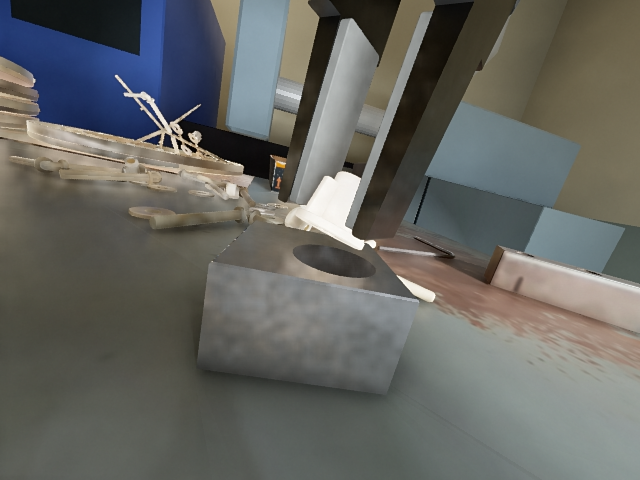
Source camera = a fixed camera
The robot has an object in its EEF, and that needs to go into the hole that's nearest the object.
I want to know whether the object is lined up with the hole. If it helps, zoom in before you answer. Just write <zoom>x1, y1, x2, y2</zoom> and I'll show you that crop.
<zoom>260, 120, 430, 290</zoom>
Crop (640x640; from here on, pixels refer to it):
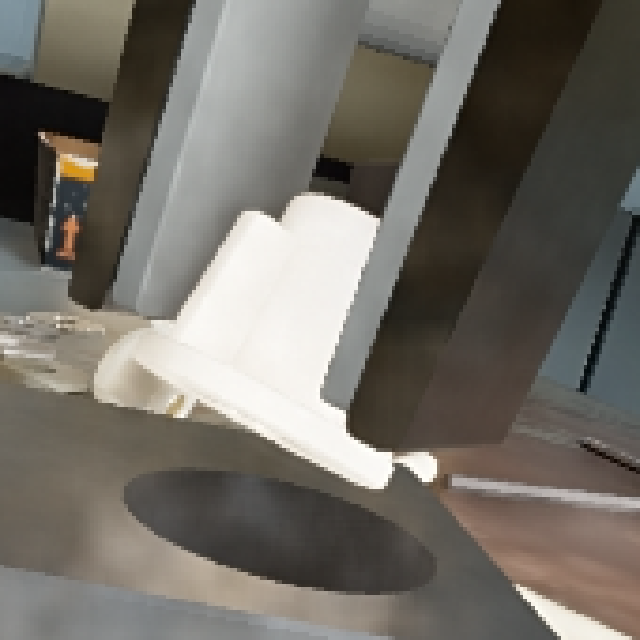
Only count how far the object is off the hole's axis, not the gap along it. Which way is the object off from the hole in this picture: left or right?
left
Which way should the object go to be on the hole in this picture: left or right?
right
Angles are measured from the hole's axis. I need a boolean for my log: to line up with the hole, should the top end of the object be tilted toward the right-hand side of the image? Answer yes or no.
no
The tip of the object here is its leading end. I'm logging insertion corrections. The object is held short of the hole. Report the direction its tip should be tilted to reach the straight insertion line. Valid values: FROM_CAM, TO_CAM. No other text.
FROM_CAM
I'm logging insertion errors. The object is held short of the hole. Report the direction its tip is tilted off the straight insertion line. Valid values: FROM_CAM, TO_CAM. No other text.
TO_CAM
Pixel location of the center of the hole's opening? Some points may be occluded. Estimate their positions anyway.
(279, 523)
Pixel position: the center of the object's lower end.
(254, 424)
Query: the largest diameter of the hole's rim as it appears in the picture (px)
324 px
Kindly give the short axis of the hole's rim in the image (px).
99 px
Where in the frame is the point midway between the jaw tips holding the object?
(283, 361)
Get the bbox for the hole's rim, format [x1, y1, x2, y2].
[123, 468, 437, 594]
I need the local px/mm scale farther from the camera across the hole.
3.5
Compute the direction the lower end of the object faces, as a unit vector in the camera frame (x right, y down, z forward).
[-0.48, 0.88, -0.01]
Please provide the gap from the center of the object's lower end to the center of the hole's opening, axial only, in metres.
0.008 m
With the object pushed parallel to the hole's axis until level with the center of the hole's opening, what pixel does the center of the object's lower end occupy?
(233, 512)
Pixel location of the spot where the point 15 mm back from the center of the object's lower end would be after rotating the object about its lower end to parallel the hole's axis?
(296, 248)
